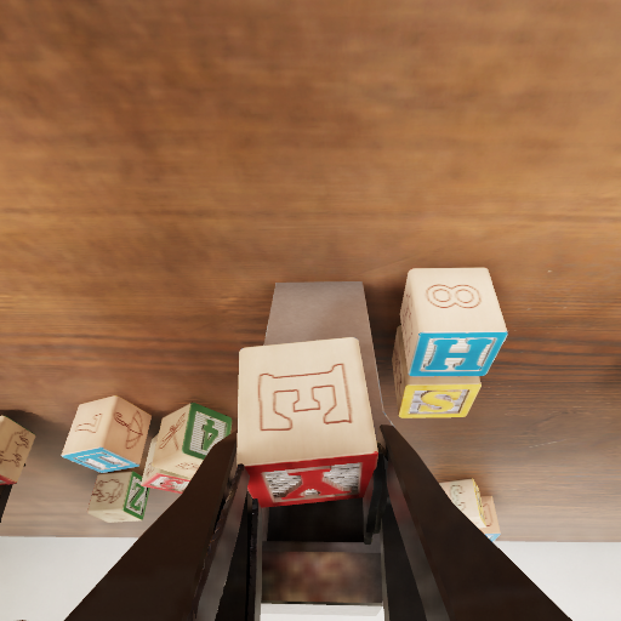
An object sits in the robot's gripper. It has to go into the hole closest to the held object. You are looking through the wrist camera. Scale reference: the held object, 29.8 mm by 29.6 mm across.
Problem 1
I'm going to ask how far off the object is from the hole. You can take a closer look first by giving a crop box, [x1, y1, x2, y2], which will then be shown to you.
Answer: [170, 320, 450, 600]
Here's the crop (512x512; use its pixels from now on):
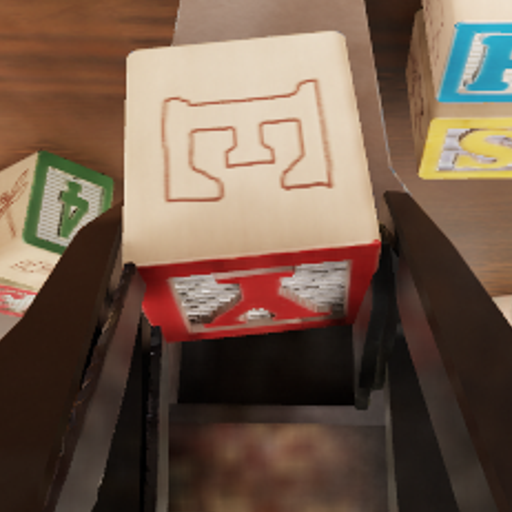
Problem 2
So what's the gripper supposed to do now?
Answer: Twist the object 6° clockwise, as seen from its back end. Shift the object 6.6 mm closer to the camera. Then guide it straight in.
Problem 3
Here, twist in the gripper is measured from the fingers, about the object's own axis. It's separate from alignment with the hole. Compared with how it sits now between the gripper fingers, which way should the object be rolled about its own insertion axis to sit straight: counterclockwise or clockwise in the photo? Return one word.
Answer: clockwise
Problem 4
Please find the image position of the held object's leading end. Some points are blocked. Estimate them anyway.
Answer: (256, 231)
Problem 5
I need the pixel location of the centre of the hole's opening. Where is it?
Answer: (266, 296)
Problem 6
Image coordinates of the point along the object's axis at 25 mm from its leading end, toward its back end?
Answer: (244, 155)
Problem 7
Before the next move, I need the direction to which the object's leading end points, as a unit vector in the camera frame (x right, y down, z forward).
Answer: [0.06, 0.62, 0.78]
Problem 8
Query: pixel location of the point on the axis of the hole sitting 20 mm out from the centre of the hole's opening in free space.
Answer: (260, 249)
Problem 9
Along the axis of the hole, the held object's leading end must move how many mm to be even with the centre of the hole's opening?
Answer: 10.0 mm
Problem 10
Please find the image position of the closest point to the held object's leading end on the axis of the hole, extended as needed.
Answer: (263, 274)
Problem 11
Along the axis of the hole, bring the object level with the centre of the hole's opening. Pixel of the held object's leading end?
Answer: (259, 255)
